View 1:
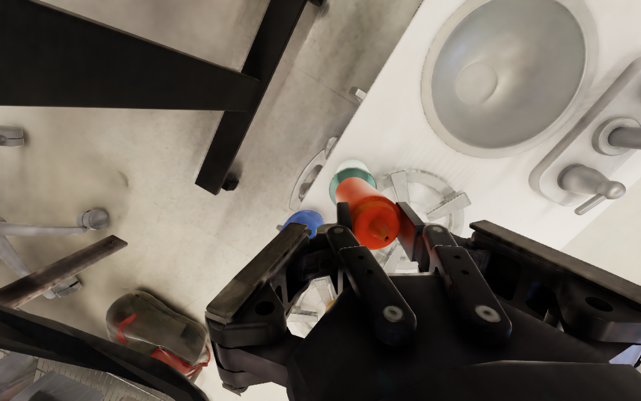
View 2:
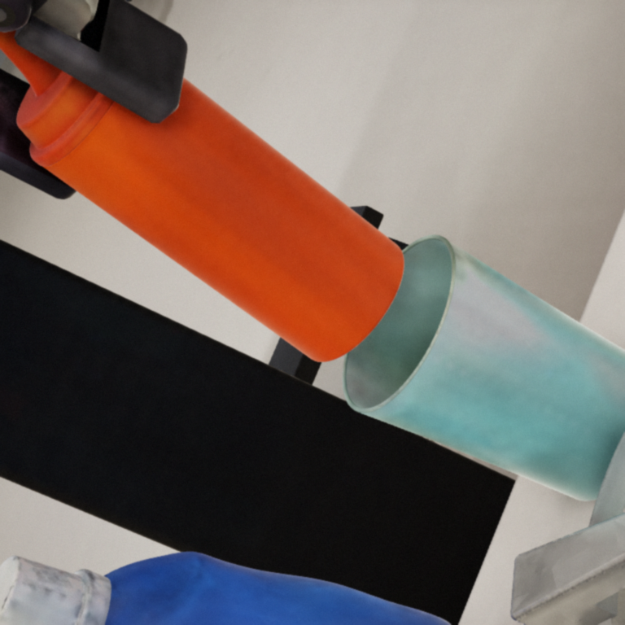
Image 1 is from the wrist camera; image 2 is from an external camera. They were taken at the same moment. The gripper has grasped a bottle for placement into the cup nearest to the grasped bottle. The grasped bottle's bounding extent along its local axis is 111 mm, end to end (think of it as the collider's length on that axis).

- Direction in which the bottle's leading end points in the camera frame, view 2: [0.73, 0.54, 0.41]
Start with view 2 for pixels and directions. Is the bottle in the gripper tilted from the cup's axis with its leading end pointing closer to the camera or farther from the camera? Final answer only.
Farther
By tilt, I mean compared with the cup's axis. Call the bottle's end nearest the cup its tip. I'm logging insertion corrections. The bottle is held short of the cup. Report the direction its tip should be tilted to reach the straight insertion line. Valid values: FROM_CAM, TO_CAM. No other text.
TO_CAM
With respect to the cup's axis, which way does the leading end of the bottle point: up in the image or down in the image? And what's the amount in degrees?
Down, 9 degrees
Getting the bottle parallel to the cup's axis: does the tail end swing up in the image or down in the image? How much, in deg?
Down, 9 degrees
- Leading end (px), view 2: (356, 303)
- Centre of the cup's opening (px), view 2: (396, 322)
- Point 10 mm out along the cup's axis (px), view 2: (362, 305)
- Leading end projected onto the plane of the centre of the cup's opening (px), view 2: (396, 323)
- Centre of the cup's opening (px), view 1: (352, 190)
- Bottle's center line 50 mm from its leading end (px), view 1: (363, 209)
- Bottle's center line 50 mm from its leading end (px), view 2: (196, 183)
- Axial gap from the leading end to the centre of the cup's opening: 11.8 mm
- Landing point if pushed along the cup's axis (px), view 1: (353, 191)
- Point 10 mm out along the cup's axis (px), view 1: (352, 193)
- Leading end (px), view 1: (353, 194)
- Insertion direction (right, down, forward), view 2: [0.83, 0.41, 0.37]
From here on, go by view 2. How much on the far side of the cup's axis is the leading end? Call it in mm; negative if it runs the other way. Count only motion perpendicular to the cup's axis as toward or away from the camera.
-0.5
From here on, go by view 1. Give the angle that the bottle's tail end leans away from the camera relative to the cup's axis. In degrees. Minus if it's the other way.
-5
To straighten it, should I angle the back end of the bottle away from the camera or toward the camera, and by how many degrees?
Away from the camera, 5 degrees
